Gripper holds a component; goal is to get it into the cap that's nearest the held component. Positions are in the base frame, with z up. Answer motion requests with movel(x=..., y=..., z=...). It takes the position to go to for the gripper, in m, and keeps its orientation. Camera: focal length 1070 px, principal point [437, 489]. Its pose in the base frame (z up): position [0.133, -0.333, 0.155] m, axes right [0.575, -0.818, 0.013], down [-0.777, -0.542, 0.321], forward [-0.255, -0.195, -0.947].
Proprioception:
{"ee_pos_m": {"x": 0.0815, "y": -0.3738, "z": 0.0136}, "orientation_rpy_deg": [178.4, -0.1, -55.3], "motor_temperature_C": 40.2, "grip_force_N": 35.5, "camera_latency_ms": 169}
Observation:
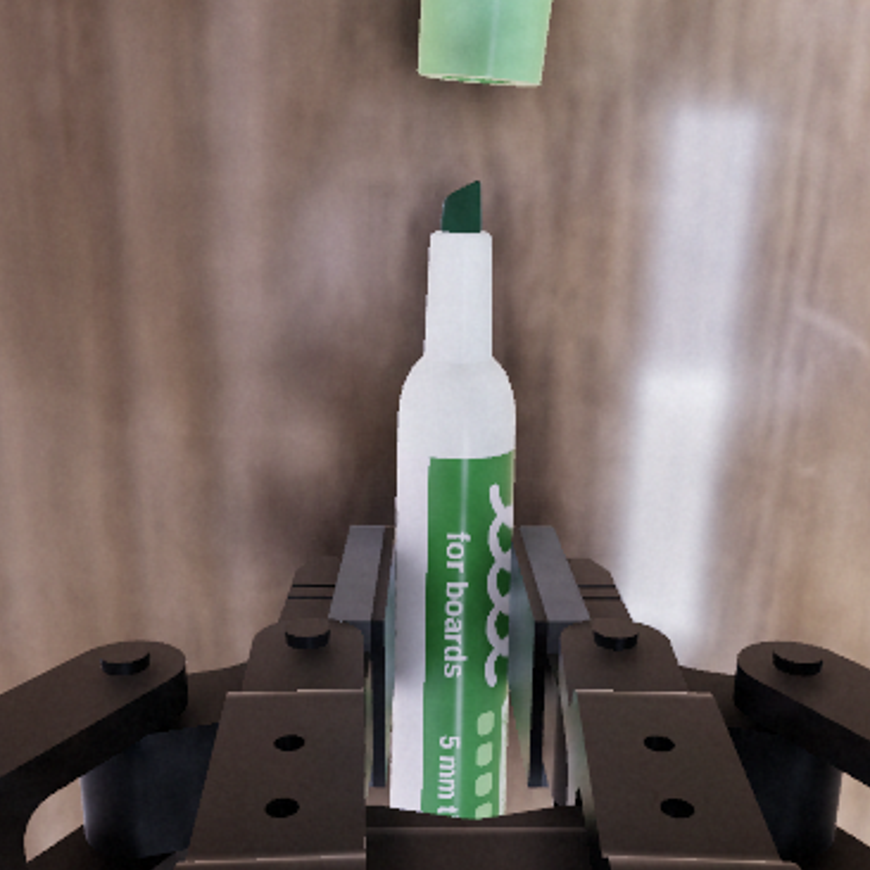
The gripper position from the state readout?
{"x": 0.0815, "y": -0.3738, "z": 0.0136}
